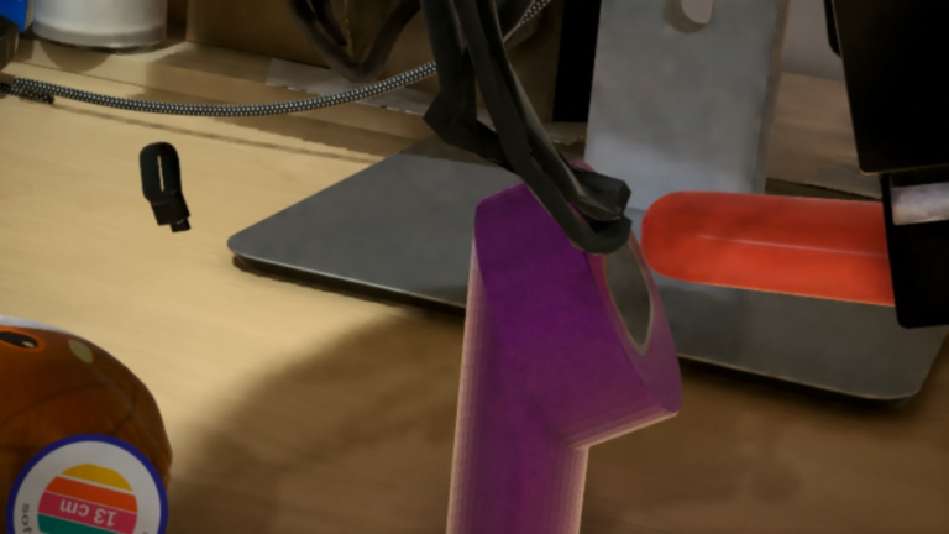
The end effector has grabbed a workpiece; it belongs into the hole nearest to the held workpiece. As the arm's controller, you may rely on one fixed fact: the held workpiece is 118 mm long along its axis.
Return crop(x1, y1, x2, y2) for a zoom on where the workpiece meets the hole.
crop(489, 0, 949, 460)
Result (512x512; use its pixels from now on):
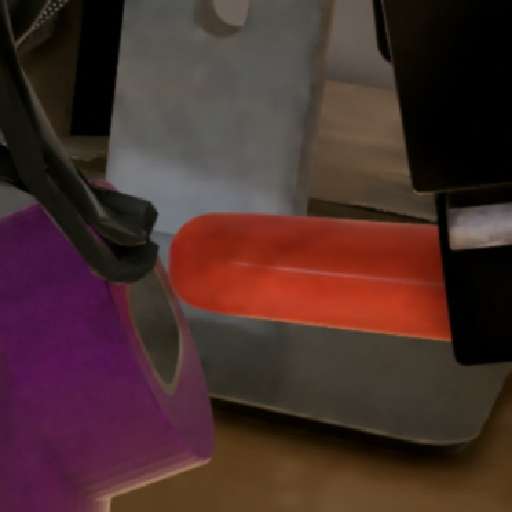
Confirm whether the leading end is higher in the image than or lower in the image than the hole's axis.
higher
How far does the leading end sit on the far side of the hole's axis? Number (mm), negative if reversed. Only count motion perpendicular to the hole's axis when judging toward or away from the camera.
20
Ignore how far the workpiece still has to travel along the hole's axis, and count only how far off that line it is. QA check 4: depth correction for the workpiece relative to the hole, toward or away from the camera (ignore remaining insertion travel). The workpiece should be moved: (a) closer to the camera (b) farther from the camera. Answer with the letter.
a
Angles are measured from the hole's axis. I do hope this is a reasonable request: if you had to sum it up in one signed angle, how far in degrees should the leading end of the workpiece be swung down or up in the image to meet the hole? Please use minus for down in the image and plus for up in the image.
-27°
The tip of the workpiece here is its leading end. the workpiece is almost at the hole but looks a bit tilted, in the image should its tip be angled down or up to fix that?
its tip should be angled down.
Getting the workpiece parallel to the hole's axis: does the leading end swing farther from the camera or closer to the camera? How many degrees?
farther, 3°
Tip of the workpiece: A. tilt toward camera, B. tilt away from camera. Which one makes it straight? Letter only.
B
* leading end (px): [170, 256]
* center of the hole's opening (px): [155, 318]
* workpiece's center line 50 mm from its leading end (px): [395, 277]
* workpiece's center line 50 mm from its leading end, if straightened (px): [380, 173]
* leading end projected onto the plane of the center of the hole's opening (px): [152, 263]
